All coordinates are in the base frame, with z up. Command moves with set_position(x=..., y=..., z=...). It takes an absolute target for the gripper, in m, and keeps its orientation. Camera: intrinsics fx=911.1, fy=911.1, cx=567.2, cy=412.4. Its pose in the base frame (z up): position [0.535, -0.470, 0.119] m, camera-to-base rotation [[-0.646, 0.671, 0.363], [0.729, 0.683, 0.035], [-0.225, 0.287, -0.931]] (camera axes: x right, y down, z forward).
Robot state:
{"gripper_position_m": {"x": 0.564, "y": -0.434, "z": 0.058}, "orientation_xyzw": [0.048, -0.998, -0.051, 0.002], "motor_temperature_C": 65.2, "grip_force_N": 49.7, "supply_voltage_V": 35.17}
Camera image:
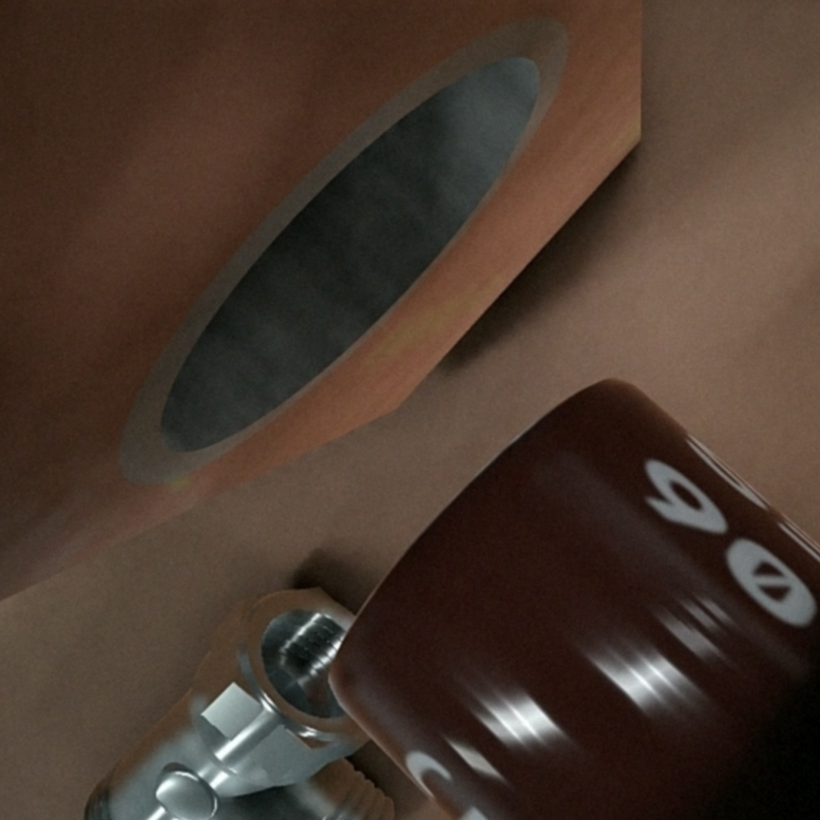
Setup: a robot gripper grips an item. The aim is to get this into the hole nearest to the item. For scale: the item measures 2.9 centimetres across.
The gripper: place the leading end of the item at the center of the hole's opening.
set_position(x=0.553, y=-0.450, z=0.063)
